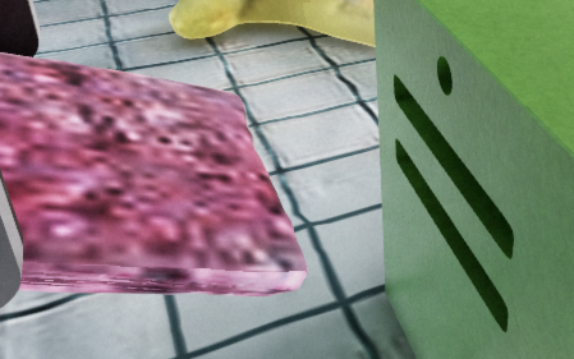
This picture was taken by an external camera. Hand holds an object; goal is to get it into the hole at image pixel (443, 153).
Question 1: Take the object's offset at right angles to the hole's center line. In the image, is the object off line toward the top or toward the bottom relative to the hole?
Toward the top
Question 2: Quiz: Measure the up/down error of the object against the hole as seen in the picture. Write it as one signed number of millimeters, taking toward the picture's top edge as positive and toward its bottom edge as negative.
+3 mm
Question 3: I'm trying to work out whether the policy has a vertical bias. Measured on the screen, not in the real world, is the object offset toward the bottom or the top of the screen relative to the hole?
Top
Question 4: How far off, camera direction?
6 mm too close to the camera.
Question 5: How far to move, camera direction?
6 mm away from the camera.
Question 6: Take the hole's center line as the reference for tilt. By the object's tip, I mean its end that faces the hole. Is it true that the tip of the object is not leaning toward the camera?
Yes
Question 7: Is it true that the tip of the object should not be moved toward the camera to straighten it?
No
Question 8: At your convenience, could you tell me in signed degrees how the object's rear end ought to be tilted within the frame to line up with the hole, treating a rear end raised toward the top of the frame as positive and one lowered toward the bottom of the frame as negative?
-17.8°
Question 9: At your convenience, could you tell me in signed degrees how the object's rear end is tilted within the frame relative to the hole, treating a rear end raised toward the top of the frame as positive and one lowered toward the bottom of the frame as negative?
+17.8°
